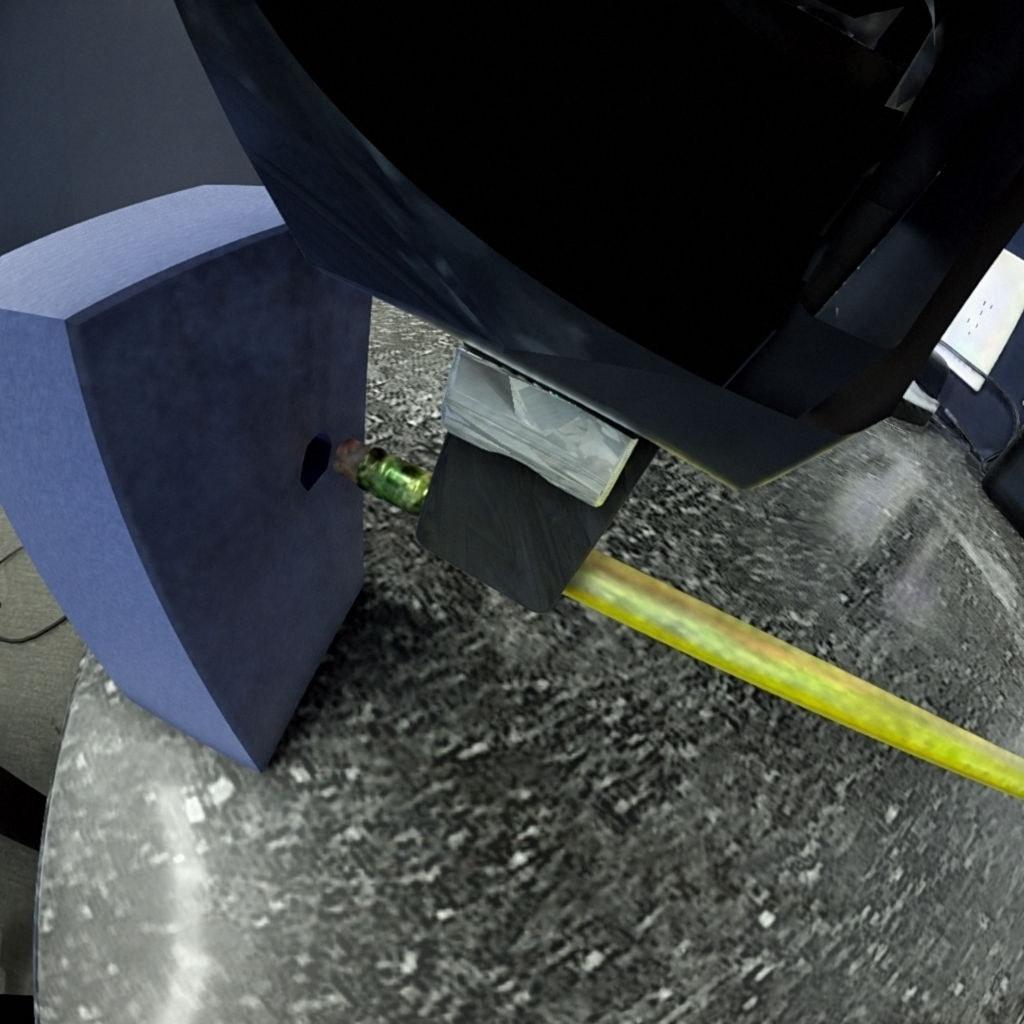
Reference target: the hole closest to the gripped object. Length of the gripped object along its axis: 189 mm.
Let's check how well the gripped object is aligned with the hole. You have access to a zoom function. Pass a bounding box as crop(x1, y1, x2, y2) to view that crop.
crop(240, 340, 470, 570)
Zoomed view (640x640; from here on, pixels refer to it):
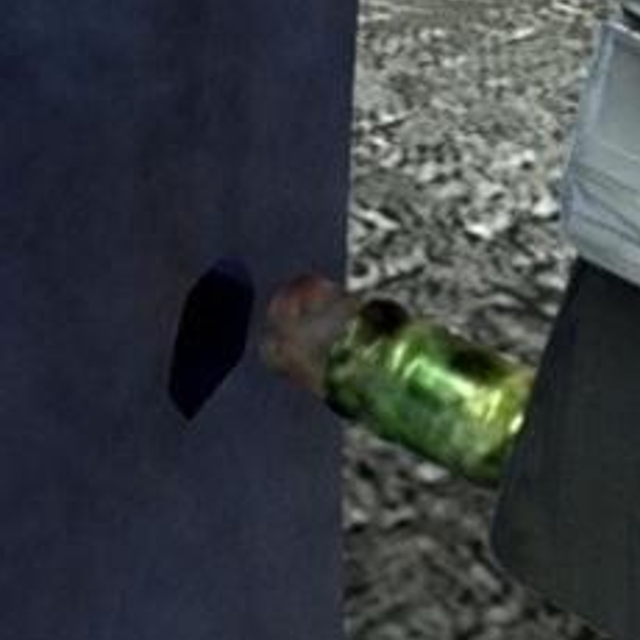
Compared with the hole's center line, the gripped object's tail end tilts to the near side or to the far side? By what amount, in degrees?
near side, 7 degrees
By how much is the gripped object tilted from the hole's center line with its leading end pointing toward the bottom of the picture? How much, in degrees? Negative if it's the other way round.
-9
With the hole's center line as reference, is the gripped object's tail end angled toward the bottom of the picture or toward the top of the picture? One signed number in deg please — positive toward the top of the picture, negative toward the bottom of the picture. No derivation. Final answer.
-9
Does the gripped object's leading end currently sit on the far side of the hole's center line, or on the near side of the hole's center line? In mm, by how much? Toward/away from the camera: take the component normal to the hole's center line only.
0 mm
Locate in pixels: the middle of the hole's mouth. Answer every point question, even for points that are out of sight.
[213, 338]
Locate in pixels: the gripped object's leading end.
[285, 317]
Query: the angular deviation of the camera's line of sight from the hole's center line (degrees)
65 degrees
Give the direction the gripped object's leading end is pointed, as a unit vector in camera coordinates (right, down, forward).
[-0.89, -0.43, 0.16]
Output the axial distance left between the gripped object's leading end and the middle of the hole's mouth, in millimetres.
4 mm
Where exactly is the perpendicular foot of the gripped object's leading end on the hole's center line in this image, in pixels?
[273, 357]
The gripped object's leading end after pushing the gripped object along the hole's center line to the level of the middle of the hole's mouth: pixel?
[226, 299]
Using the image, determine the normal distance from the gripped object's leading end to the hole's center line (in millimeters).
2 mm
